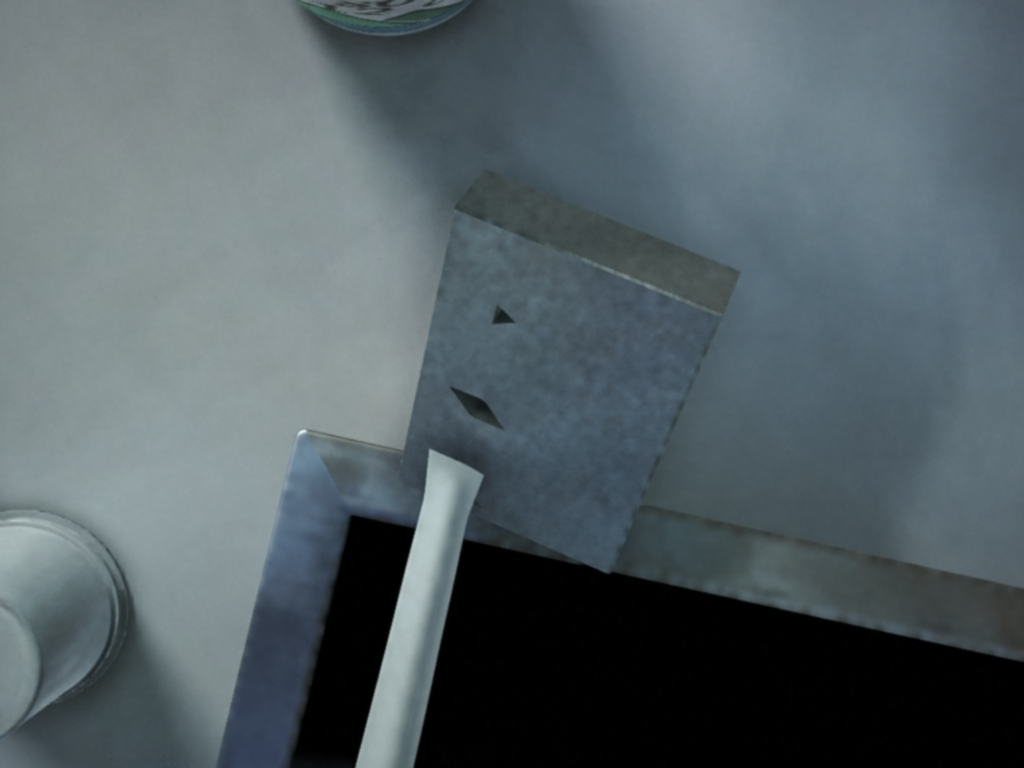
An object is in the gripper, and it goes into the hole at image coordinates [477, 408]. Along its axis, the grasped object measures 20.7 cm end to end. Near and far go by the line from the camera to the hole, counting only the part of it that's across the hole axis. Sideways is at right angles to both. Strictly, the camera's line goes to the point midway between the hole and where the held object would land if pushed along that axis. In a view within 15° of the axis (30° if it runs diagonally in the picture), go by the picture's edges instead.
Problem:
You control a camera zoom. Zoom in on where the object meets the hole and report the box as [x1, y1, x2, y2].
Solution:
[260, 350, 590, 680]
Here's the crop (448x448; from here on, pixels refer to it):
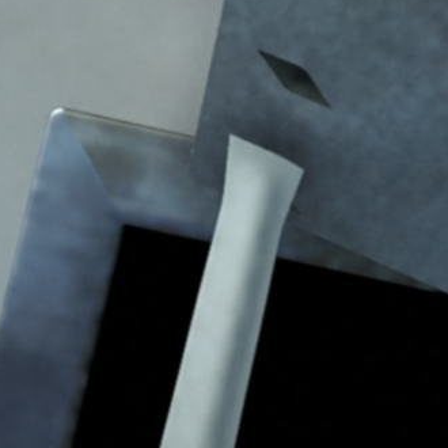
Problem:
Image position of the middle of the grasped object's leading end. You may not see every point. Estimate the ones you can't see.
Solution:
x=268, y=151
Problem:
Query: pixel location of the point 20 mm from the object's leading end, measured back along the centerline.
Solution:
x=243, y=256
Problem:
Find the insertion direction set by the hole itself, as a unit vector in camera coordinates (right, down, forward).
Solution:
[0.35, -0.60, 0.72]
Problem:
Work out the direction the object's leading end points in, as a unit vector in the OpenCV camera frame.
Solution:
[0.14, -0.71, 0.69]
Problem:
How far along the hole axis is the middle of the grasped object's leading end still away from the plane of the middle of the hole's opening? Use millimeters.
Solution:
7.0 mm
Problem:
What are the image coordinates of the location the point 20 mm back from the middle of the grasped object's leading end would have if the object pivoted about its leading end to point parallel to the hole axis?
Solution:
x=214, y=241
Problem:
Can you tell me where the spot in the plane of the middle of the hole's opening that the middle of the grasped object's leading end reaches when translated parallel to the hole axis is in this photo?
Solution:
x=285, y=122
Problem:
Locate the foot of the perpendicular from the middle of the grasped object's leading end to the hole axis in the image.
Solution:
x=277, y=108
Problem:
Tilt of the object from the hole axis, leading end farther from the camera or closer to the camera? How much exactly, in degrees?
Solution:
1° closer
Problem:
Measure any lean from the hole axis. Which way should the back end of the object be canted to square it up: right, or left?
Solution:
It should be canted left.
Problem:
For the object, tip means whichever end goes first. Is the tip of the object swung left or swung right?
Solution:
It's swung left.
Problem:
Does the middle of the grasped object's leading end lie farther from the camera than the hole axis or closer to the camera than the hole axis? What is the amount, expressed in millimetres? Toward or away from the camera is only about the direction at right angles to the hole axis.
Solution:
9.4 mm farther
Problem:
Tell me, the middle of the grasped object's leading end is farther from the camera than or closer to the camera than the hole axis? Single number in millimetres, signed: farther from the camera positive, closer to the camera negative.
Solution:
9.4
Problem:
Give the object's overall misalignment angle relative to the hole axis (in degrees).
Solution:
14
